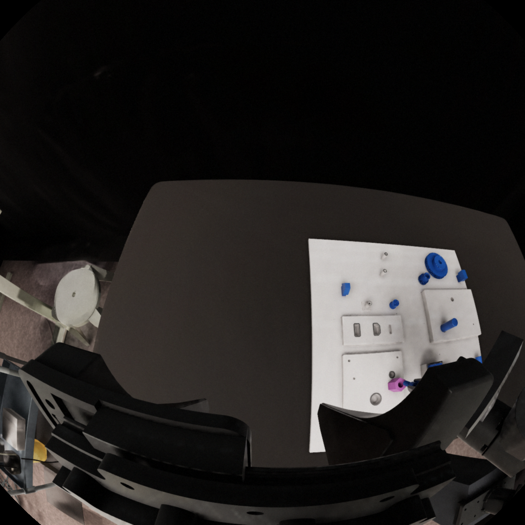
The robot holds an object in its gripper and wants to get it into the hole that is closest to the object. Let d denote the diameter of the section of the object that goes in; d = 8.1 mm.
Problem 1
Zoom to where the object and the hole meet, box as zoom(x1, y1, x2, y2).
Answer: zoom(360, 330, 460, 430)
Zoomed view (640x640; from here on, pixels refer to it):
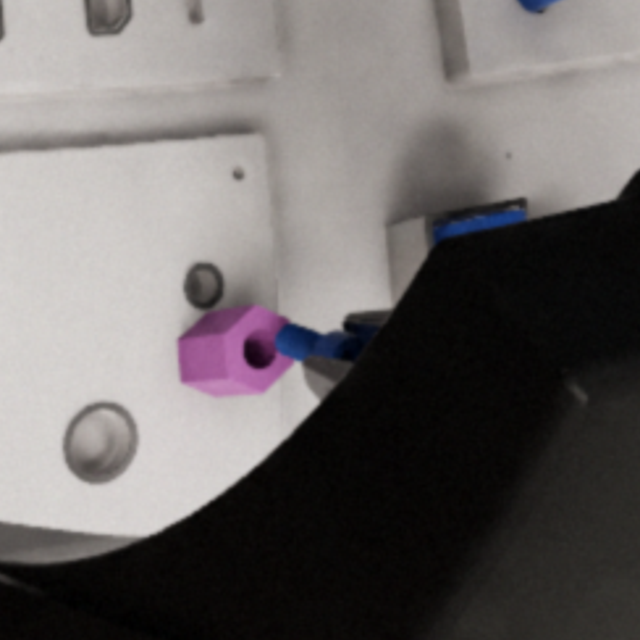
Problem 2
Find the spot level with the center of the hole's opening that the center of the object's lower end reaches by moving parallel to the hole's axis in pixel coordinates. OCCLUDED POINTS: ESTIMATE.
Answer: (281, 339)
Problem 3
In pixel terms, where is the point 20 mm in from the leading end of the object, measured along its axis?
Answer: (330, 355)
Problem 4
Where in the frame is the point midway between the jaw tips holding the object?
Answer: (325, 348)
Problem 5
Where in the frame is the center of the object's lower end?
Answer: (287, 338)
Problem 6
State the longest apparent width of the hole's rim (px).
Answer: 42 px
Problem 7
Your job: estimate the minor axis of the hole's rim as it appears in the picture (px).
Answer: 34 px
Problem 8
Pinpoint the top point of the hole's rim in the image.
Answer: (259, 328)
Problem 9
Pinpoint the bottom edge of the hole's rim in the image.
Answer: (260, 369)
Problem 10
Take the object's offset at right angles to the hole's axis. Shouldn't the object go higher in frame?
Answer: No
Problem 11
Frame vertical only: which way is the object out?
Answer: Toward the top
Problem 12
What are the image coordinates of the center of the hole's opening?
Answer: (260, 348)
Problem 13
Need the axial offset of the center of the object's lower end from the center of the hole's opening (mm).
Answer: 2.7 mm
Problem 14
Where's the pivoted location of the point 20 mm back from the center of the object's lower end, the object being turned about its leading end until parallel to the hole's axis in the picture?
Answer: (331, 332)
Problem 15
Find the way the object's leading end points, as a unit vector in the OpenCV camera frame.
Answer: [0.02, 0.24, 0.97]
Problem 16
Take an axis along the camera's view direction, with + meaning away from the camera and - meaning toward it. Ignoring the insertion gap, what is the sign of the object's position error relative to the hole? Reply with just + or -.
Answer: +
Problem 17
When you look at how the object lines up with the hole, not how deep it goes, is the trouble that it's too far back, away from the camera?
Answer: Yes
